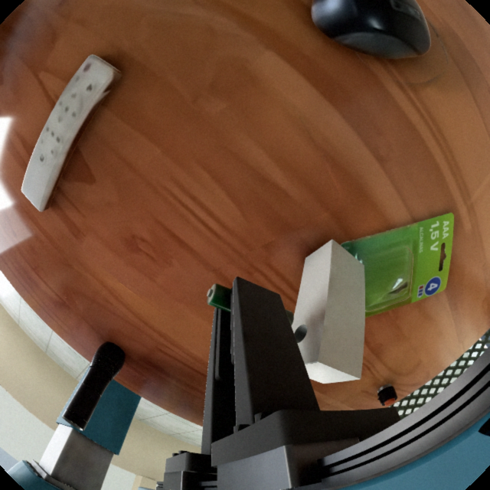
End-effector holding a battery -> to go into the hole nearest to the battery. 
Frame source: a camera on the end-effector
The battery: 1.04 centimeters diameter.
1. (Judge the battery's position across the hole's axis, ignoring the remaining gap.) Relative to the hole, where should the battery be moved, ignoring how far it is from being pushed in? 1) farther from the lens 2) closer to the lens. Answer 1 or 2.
1
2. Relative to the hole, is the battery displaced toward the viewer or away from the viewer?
Toward the viewer
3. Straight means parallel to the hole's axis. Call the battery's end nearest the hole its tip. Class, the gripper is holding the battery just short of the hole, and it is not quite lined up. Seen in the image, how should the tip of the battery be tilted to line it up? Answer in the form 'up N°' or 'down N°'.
down 8.9°
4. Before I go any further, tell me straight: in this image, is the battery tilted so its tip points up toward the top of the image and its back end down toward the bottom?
Yes
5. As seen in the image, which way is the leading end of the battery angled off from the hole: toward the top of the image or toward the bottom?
top
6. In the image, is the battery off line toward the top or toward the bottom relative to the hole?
Toward the top
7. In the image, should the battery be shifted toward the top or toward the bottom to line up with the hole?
Toward the bottom
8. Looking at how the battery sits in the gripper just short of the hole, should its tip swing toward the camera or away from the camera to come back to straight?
Its tip should swing 5.2° toward the camera.
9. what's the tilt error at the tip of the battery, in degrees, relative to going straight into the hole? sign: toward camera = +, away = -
-5.2°
